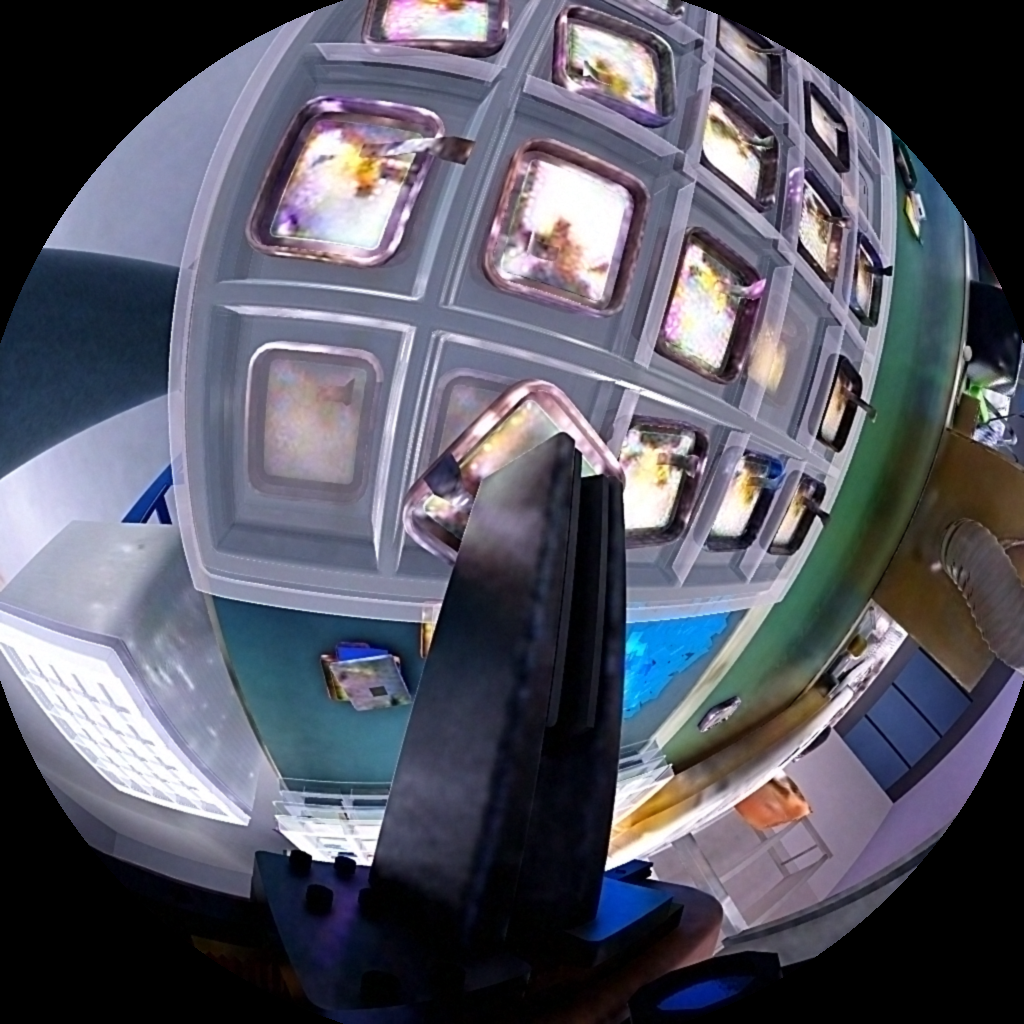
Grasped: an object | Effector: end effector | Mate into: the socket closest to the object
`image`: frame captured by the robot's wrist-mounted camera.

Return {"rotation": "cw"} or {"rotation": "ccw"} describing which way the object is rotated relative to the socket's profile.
{"rotation": "cw"}
